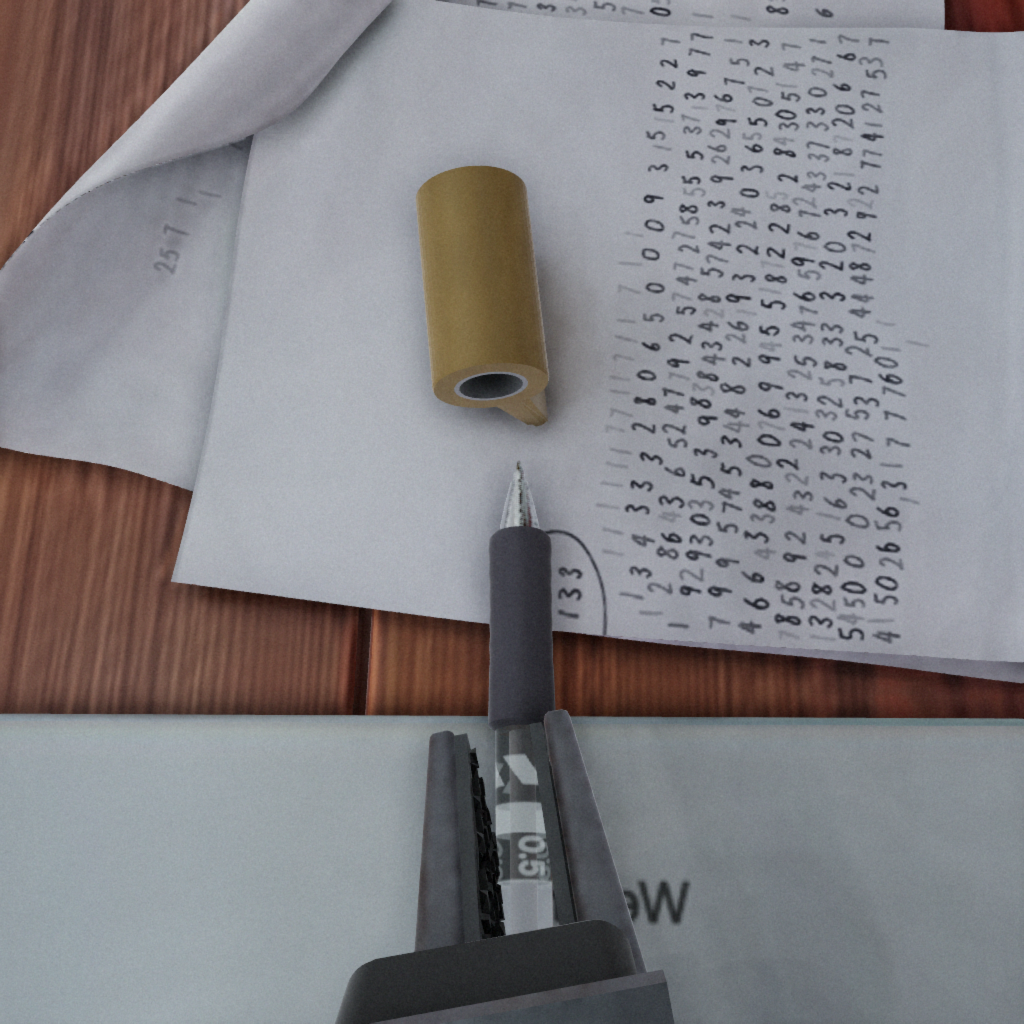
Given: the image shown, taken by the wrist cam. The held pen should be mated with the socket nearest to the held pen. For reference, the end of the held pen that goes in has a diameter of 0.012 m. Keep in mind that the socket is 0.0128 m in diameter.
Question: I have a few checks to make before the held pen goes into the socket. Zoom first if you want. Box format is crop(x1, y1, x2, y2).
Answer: crop(300, 280, 630, 610)
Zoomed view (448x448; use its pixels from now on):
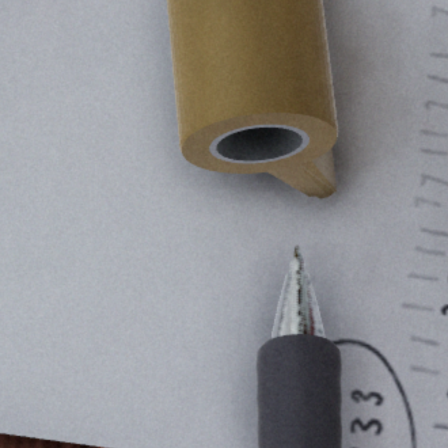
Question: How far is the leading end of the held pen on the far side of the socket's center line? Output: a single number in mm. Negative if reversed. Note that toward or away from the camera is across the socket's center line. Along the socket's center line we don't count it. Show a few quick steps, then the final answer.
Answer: Leading end at x=297, y=245, socket at x=259, y=144
Gap along the axis ≈ 16.1 mm
Pushed straight in, it lands at x=285, y=141
Its miss has a component of 0.2 px towards the camera
Scale that way ≈ 2.57 px/mm
Offset = 0.2 / 2.57 = 0.1 mm
Answer: -0.1
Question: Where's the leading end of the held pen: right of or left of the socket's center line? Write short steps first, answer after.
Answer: Leading end at x=297, y=245, socket at x=259, y=144
Gap along the axis ≈ 16.1 mm
Pushed straight in, it lands at x=285, y=141
Its miss has a component of 26.6 px right
Scale that way ≈ 6.81 px/mm
Offset = 26.6 / 6.81 = 3.9 mm
Answer: Right
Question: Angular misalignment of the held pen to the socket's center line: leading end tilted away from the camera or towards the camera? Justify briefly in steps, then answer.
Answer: If it were straight, the held pen would be seen about 72° from end-on
It's seen about 64° from end-on
Its tail end leans 72 - 64 = 8° towards the camera, so its leading end points away from the camera
Answer: Away
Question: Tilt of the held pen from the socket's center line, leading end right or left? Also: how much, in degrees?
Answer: Right, 5 degrees
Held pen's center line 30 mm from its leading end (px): x=299, y=442
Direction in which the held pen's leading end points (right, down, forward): [-0.01, -0.92, 0.40]
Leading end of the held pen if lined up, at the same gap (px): x=270, y=248
